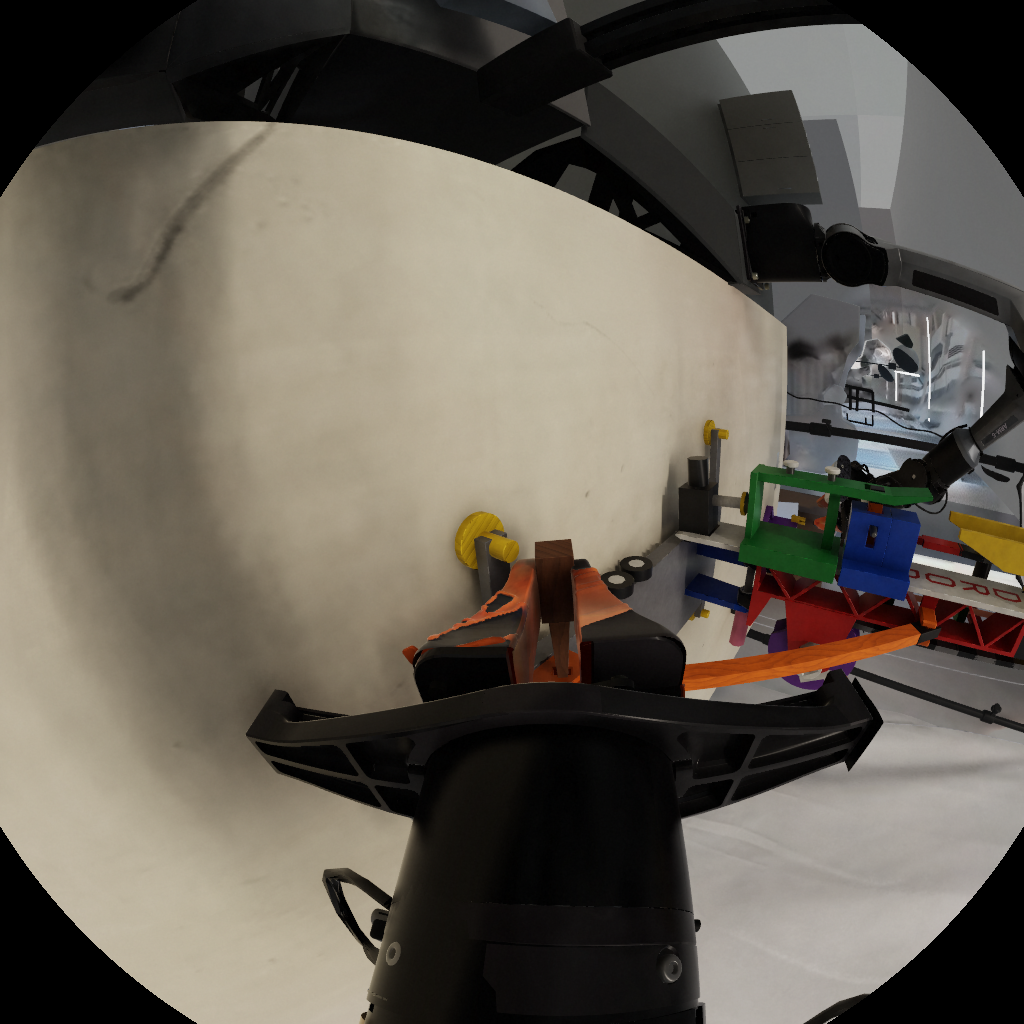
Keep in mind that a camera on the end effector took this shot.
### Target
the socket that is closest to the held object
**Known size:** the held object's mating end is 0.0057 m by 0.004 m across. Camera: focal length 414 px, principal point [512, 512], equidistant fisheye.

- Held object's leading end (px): [562, 674]
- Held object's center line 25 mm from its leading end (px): [560, 638]
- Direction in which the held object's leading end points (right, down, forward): [0.12, 0.88, 0.45]
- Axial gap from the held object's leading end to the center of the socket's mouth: 1.2 mm
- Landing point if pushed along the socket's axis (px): [562, 676]
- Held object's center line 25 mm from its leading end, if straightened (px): [560, 634]
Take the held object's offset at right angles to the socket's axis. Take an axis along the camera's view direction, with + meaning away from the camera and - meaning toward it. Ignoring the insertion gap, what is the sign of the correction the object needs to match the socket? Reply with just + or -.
+
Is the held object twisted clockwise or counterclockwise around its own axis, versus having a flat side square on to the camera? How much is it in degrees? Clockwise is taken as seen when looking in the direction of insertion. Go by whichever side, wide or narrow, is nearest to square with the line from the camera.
Hard to tell from this view: probably between 6.0° clockwise and 24.0° counterclockwise. A closer look or another angle would help.
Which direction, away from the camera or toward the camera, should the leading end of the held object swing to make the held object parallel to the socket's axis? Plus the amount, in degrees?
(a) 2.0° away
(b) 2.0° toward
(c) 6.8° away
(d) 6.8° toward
d
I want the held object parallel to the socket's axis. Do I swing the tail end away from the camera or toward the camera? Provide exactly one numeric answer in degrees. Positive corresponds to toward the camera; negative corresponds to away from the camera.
-6.8
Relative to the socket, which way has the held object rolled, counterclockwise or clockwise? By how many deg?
Hard to tell from this view: somewhere between 7.0° clockwise and 23.0° counterclockwise. A closer look or another angle would help.
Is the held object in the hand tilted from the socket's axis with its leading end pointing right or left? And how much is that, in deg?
0.4° right
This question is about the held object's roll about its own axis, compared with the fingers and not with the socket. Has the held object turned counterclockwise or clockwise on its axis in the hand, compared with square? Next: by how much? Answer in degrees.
Hard to tell from this view: probably between 20.0° clockwise and 11.0° counterclockwise. A closer look or another angle would help.
